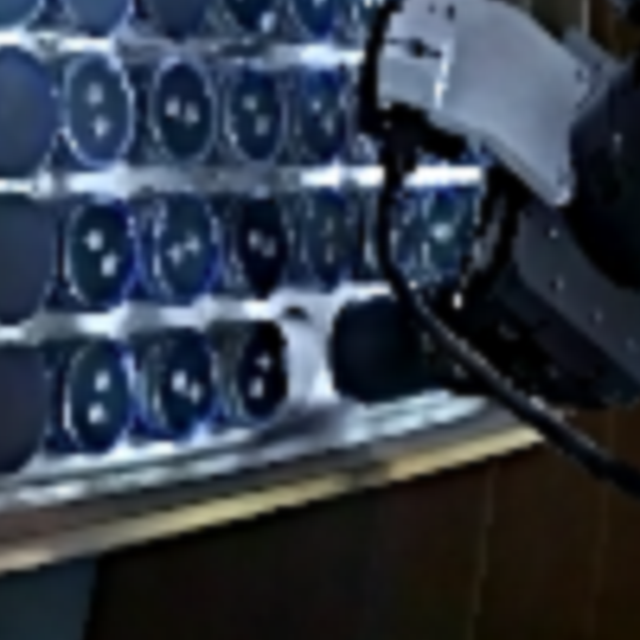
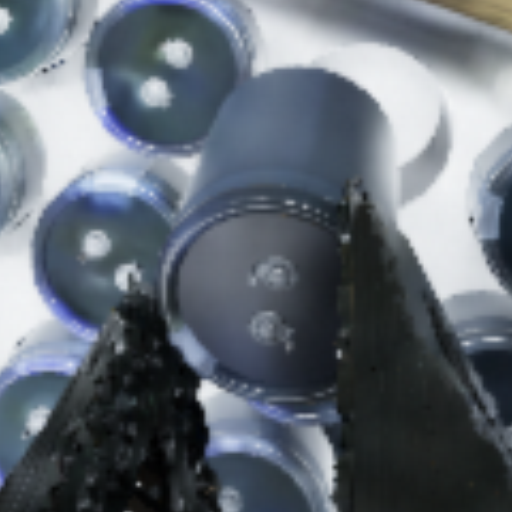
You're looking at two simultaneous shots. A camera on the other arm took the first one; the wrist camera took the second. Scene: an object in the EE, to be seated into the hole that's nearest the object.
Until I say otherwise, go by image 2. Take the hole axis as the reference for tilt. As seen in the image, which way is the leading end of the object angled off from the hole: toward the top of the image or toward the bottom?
top
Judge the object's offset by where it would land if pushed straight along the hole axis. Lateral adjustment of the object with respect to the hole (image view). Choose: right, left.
Right
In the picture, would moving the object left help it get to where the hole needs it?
No
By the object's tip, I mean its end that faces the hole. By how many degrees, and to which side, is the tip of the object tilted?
2° to the right
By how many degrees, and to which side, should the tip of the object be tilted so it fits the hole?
2° to the left
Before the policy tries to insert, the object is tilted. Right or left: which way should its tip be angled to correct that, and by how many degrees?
Left, 2 degrees
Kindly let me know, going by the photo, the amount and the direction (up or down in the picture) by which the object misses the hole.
Up, 1.7 mm
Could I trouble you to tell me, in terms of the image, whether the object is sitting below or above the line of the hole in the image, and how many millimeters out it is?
Above, 1.7 mm
